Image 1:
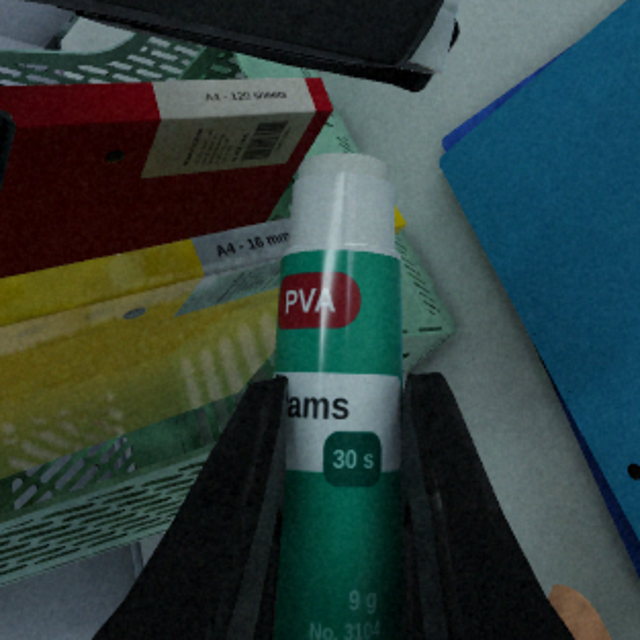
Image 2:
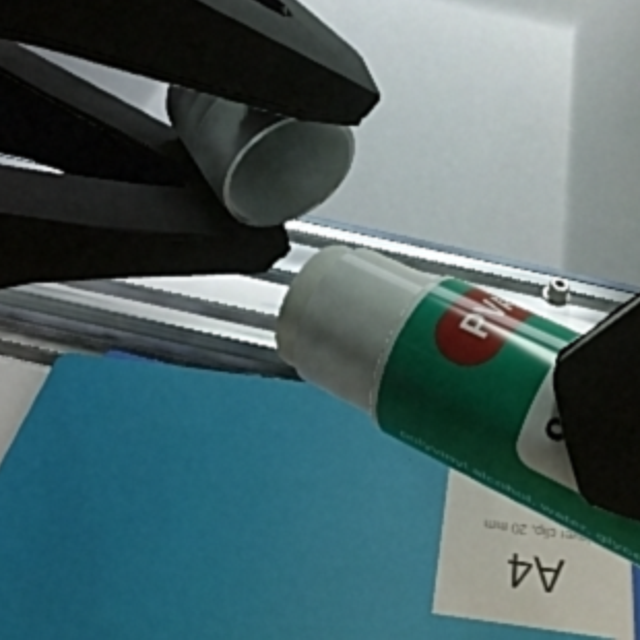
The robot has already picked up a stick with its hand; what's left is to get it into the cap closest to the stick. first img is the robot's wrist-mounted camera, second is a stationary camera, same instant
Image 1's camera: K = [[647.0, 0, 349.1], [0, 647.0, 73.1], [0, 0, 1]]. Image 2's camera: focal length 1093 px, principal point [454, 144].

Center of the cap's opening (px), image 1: [383, 59]
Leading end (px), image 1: [344, 165]
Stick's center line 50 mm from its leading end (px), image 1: [333, 511]
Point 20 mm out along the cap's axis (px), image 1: [353, 179]
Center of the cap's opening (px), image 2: [291, 171]
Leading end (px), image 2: [312, 302]
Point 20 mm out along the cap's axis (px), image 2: [364, 272]
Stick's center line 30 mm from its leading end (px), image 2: [528, 406]
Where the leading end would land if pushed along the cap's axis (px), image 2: [246, 203]
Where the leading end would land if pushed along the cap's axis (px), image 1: [370, 59]
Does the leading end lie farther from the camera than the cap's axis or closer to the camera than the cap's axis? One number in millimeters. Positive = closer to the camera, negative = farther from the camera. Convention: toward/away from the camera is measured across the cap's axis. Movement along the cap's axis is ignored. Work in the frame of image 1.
-6.9
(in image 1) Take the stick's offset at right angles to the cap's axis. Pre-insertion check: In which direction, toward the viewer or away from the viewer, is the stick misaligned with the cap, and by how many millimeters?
Away from the viewer, 6.9 mm
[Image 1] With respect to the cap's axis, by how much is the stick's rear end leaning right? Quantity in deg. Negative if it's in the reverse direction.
11.9
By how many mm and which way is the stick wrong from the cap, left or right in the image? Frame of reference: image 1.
2.1 mm left
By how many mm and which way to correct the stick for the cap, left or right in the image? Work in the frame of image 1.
2.1 mm right
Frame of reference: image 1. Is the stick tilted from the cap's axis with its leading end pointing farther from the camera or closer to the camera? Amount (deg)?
Farther, 23.9°
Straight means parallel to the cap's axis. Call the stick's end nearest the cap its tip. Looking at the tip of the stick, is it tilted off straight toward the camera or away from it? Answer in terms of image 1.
Away
